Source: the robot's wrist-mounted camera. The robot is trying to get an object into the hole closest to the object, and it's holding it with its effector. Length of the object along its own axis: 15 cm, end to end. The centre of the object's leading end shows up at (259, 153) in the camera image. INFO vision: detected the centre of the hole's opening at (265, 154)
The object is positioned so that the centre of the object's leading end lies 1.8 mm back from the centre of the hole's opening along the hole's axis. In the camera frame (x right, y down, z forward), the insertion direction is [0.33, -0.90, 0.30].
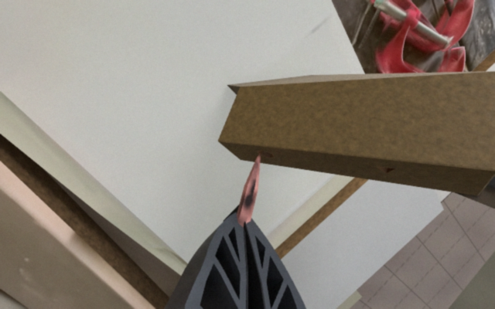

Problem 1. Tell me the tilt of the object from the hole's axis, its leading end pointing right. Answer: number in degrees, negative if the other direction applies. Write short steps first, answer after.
Leading end at (259, 153)
30 mm back along its center line: (246, 207)
If it were straight, that would be at (241, 206)
The difference has a component of 4.9 px right
At about 2.03 px/mm, that's 4.9 / 2.03 = 2.4 mm
Its rear end leans asin(2.4 / 30) = 5° that way, so its leading end points left
=> -5
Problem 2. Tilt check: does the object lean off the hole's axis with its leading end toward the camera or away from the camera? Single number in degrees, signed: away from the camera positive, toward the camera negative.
6
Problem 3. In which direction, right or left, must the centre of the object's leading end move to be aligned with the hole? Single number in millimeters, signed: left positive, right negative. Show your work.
Leading end at (259, 153), hole at (265, 154)
Gap along the axis ≈ 1.8 mm
Pushed straight in, it lands at (260, 149)
Its miss has a component of 6.2 px left
Scale that way ≈ 1.83 px/mm
Offset = 6.2 / 1.83 = 3.4 mm
=> -3.4
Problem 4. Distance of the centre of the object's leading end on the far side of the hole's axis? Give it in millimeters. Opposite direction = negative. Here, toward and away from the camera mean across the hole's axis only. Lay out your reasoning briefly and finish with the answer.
Leading end at (259, 153), hole at (265, 154)
Gap along the axis ≈ 1.8 mm
Pushed straight in, it lands at (260, 149)
Its miss has a component of 2.5 px toward the camera
Scale that way ≈ 0.6 px/mm
Offset = 2.5 / 0.6 = 4.2 mm
=> -4.2
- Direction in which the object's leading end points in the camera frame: [0.24, -0.88, 0.41]
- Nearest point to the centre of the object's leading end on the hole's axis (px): (264, 157)
